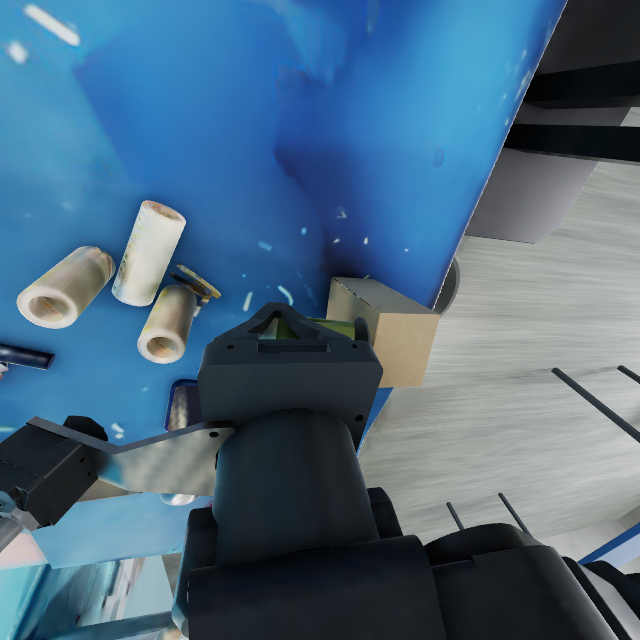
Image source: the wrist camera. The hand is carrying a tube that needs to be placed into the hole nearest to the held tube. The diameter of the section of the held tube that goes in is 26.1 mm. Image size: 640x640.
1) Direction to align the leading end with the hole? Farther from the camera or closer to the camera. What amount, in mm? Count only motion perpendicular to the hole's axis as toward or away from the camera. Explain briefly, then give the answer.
Leading end at [351, 340], hole at [359, 341]
Gap along the axis ≈ 3.1 mm
Pushed straight in, it lands at [355, 340]
Its miss has a component of 4.1 px farther from the camera
Scale that way ≈ 0.59 px/mm
Offset = 4.1 / 0.59 = 6.9 mm
So: 6.9 mm closer
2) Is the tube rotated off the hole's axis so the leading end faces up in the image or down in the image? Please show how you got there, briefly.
Leading end at [351, 340]
50 mm back along its center line: [278, 333]
If it were straight, that would be at [278, 340]
The difference has a component of 7.5 px up in the image
At about 1.52 px/mm, that's 7.5 / 1.52 = 4.9 mm
Its rear end leans asin(4.9 / 50) = 6° that way, so its leading end points down in the image
So: down
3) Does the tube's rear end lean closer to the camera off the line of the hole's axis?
no
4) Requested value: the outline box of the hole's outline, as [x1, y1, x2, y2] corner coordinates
[351, 320, 368, 361]
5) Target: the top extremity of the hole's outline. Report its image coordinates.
[359, 320]
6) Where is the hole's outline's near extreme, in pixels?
[368, 341]
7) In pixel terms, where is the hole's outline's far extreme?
[351, 341]
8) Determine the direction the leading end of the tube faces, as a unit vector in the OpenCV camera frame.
[0.99, 0.10, 0.05]
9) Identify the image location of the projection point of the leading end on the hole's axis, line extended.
[355, 341]
